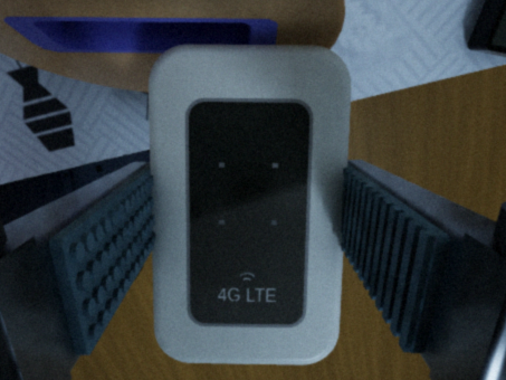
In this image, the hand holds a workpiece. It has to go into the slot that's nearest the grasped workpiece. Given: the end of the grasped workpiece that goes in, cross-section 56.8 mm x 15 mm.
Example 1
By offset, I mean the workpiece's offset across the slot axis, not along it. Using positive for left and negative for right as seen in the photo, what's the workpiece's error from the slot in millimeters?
-28.9 mm
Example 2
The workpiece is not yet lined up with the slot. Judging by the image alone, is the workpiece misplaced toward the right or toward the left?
Toward the right
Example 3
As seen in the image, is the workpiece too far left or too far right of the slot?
Too far right
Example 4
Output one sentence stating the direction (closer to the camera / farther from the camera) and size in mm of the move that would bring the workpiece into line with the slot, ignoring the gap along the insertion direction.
Move it 4.3 mm farther from the camera.
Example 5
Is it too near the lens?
Yes
